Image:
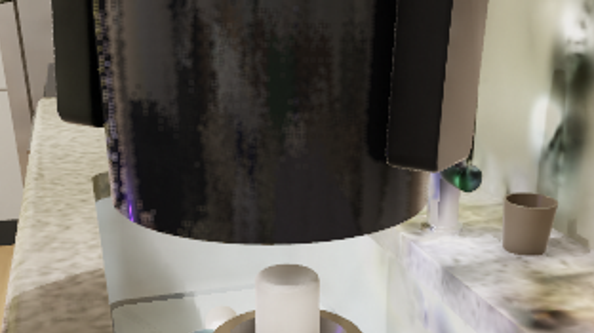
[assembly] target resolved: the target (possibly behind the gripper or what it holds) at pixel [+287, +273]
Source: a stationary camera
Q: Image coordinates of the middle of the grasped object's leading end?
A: (273, 189)

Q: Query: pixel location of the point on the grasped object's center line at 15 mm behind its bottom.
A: (272, 99)

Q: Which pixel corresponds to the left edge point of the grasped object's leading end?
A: (115, 190)

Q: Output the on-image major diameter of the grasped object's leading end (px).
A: 316 px

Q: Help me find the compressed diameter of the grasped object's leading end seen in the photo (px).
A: 93 px

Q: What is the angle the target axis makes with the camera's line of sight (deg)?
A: 66 degrees

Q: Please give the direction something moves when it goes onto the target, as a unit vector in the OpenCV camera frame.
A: [-0.03, 0.92, 0.40]

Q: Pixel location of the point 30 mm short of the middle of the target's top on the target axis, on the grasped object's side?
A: (285, 108)

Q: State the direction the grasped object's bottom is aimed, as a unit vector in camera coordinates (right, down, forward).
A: [-0.03, 0.92, 0.40]

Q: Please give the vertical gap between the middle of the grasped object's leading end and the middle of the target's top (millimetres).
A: 17 mm

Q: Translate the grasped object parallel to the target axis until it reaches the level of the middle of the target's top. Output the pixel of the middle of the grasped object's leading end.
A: (275, 282)

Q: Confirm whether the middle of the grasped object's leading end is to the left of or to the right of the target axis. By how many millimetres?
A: Left, 2 mm

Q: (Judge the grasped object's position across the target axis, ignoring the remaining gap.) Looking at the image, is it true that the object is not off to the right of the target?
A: Yes

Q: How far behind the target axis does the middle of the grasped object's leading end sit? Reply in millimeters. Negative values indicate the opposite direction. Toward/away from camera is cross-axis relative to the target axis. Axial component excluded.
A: -4

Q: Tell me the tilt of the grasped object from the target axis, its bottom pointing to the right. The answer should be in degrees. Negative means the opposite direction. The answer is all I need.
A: 0
